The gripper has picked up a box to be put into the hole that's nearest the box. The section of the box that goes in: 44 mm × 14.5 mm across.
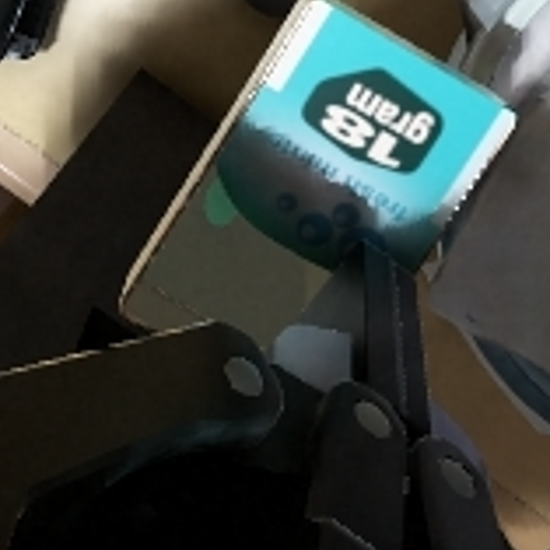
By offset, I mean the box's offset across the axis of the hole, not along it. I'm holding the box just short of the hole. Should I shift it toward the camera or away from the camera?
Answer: I should shift it toward the camera.
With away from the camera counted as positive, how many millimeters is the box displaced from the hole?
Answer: 3 mm
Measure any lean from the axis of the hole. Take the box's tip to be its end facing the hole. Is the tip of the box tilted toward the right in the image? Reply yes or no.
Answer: yes
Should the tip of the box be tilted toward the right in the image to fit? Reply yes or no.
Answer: no
